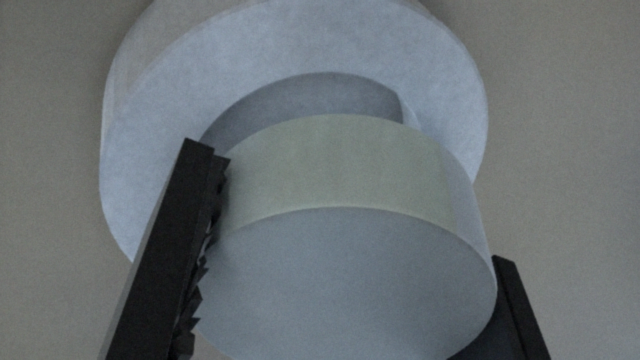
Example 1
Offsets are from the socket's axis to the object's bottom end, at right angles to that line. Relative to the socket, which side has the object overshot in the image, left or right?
Right
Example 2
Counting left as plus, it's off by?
-2.7 mm
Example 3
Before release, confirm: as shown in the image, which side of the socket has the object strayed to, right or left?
Right
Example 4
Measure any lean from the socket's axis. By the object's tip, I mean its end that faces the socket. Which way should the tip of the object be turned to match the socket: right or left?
Left
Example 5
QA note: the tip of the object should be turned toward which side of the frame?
Left
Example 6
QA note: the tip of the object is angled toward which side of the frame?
Right
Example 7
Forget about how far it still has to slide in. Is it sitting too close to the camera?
Yes
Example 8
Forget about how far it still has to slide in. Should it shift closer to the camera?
No
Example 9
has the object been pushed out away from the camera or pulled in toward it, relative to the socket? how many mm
pulled in toward the camera, 2.7 mm
